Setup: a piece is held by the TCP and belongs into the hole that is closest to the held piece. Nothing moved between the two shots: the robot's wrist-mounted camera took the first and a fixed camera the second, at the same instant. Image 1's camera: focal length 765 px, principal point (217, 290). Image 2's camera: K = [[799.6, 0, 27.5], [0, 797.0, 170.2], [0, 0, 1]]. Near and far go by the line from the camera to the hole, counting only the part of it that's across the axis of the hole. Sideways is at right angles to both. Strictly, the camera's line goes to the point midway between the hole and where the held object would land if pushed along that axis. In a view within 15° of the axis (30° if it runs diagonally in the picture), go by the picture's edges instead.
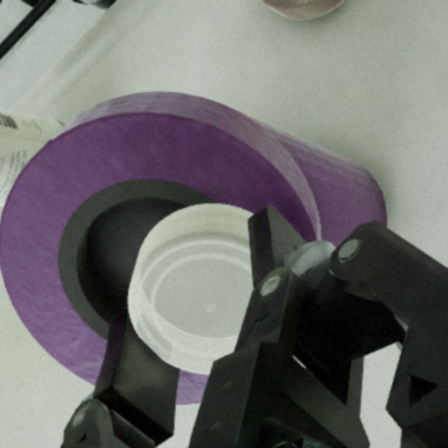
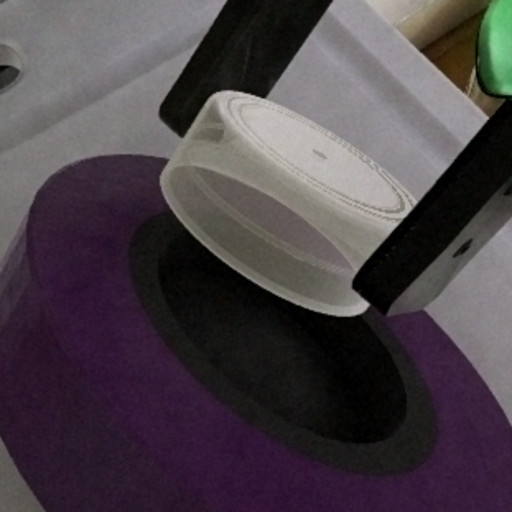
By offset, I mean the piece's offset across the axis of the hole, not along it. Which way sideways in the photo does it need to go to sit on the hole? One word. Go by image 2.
right
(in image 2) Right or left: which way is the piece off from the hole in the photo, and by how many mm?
Left, 12 mm
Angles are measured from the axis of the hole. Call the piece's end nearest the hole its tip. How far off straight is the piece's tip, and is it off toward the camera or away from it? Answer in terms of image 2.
4°, toward the camera
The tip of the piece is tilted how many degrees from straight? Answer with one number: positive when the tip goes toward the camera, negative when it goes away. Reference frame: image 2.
+4°
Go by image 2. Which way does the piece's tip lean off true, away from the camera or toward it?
Toward
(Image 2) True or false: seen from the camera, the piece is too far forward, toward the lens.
False
